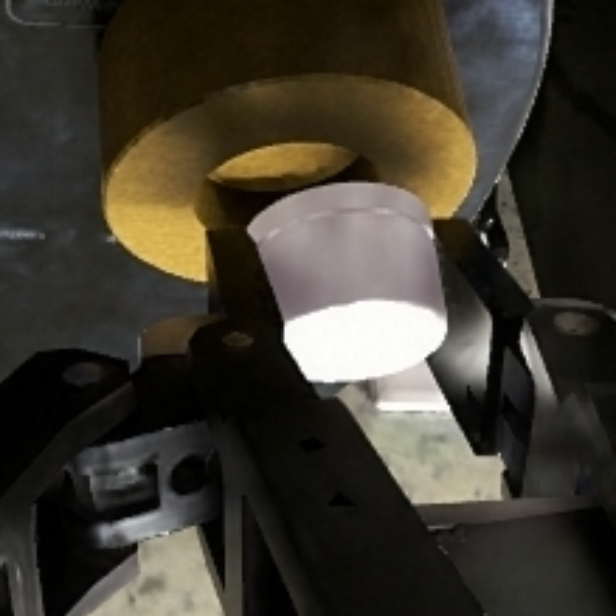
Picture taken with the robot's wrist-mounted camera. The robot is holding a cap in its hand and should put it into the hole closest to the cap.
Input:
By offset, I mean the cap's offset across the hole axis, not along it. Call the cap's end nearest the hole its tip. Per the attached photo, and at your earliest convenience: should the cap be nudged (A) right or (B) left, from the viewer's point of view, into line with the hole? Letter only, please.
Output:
B

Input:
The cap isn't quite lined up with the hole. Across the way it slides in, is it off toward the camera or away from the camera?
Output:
toward

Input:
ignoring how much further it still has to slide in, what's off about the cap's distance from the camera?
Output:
it's too close

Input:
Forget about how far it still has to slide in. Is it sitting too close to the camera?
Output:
Yes
